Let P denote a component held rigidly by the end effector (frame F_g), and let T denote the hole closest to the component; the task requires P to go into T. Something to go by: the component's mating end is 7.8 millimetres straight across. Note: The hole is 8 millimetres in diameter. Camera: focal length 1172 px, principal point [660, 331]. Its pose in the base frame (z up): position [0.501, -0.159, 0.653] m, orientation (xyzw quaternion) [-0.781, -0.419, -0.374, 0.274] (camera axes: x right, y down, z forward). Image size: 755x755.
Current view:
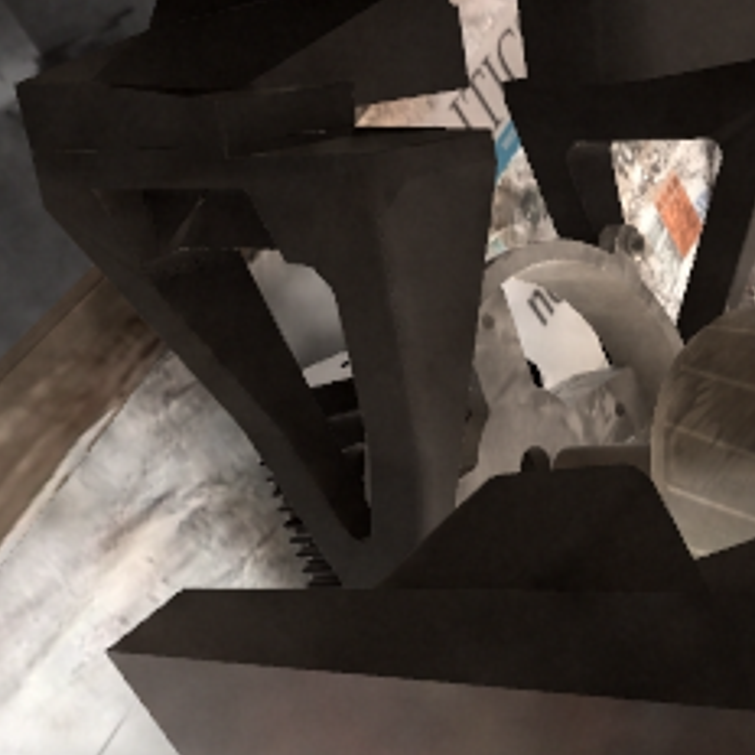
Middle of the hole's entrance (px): [536, 468]
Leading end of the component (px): [570, 469]
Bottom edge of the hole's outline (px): [537, 491]
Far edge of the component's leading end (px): [586, 468]
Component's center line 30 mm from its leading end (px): [698, 463]
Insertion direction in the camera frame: [-0.81, 0.11, 0.57]
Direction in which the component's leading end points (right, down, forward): [-0.71, 0.11, 0.69]
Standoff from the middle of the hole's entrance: 11.0 mm
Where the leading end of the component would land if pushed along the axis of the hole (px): [522, 472]
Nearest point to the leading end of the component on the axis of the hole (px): [583, 465]
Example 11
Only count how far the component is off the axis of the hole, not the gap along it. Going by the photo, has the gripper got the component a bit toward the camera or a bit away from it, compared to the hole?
A bit toward the camera, 3.7 mm.
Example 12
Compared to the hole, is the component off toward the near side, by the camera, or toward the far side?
Toward the near side, 3.7 mm.
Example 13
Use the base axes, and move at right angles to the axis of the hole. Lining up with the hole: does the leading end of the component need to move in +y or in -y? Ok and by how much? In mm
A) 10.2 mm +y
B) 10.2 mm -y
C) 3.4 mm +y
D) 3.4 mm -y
C
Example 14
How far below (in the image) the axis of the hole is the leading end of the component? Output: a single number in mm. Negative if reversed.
0.5
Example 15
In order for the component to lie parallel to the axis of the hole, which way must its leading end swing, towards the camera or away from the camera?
Towards
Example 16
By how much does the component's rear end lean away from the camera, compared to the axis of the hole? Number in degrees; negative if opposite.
-9
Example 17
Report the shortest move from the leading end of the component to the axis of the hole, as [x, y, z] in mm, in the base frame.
[1.6, 3.4, 0.0]
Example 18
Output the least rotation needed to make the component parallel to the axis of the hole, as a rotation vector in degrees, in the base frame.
[-8, 4, 0]
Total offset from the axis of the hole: 3.8 mm
